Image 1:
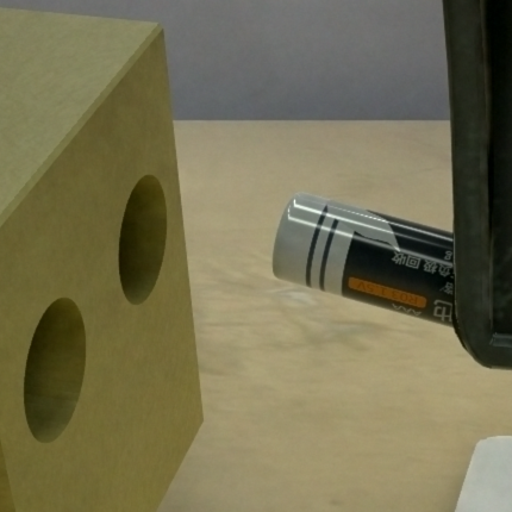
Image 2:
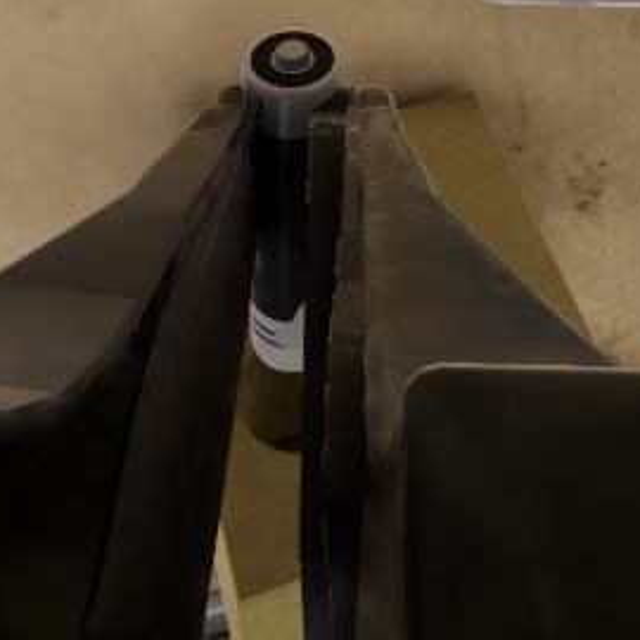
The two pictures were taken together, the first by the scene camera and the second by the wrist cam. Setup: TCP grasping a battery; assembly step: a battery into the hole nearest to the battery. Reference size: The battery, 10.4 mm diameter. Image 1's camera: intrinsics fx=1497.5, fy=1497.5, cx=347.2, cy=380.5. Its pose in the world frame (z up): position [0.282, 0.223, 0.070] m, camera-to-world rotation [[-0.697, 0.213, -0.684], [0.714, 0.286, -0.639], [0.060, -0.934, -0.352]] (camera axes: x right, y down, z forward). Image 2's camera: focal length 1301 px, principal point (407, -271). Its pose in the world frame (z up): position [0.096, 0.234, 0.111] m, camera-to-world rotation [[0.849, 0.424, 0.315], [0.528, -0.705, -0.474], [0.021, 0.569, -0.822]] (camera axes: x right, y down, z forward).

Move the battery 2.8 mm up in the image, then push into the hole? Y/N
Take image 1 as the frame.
No. That move goes the wrong way. Tilt the battery's tail end 8° up in the image and 2° toward the camera, pivoting on its leading end. Move the battery 2.8 mm down in the image. Then slide it straight in.

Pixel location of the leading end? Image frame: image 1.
(284, 234)

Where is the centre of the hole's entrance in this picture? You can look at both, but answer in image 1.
(143, 240)

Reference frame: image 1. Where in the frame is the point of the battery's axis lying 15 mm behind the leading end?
(408, 268)

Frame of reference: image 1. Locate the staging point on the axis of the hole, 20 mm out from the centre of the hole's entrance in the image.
(305, 260)

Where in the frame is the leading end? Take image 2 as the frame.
(294, 336)

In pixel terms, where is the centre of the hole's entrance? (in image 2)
(298, 390)

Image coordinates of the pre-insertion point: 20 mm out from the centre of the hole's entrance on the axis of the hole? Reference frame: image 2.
(295, 300)

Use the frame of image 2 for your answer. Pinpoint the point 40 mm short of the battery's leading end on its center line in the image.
(292, 75)

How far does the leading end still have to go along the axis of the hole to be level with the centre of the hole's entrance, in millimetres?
17.4 mm

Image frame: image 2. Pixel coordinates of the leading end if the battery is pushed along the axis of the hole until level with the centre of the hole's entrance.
(297, 412)

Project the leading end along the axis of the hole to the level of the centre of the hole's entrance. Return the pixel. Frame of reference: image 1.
(143, 216)

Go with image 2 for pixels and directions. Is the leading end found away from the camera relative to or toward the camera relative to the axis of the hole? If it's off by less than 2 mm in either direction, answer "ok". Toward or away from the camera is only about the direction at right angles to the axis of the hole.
Toward

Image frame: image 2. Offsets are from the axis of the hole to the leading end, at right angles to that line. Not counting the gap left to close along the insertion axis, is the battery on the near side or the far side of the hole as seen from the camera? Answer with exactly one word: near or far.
near
